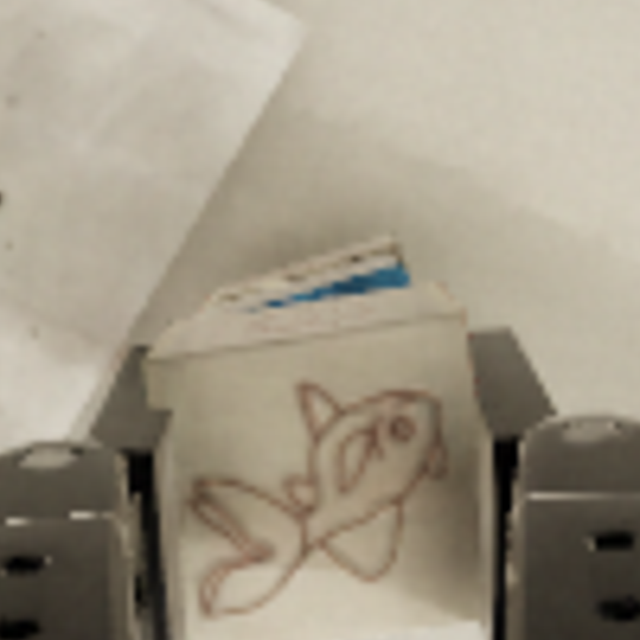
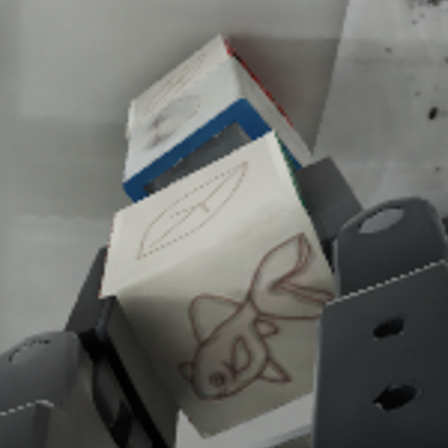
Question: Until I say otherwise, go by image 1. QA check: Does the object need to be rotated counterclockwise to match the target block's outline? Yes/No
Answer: Yes

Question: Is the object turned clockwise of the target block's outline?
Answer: Yes.

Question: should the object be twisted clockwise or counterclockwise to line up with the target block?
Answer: counterclockwise

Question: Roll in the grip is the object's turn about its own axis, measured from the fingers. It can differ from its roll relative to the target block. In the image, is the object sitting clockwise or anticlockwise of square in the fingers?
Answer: anticlockwise

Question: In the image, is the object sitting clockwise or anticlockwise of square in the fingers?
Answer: anticlockwise

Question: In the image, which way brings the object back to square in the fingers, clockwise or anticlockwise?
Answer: clockwise
